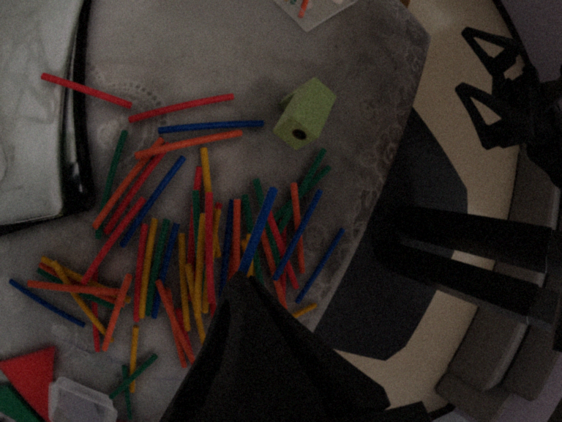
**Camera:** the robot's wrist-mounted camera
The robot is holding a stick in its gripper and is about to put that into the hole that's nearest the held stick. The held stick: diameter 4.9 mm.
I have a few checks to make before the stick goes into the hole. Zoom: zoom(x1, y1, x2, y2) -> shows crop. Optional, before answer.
zoom(220, 110, 350, 240)
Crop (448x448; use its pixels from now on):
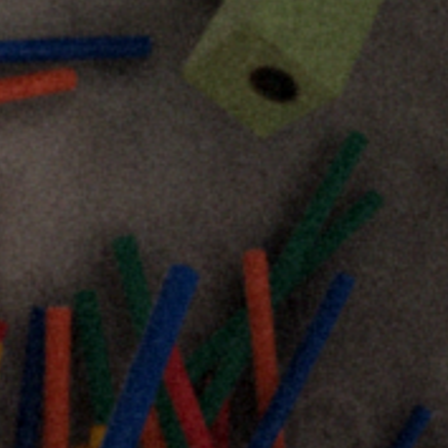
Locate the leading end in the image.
(185, 270)
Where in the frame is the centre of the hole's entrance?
(274, 85)
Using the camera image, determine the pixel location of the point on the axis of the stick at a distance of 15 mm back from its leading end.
(150, 359)
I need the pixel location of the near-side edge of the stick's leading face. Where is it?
(187, 264)
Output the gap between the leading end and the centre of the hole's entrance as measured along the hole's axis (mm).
31.5
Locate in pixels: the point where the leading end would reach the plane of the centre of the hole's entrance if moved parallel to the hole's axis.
(260, 117)
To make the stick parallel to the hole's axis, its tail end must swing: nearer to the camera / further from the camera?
nearer
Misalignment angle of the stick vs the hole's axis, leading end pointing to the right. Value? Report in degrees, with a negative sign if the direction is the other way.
-5
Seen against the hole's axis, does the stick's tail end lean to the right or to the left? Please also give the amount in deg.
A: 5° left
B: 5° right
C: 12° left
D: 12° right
B
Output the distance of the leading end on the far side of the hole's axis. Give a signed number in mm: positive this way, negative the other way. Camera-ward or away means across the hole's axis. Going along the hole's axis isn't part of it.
9.5
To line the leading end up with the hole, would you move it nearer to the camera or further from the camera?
nearer
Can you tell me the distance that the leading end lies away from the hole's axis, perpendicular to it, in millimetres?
9.5
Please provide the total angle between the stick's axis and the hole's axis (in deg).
5
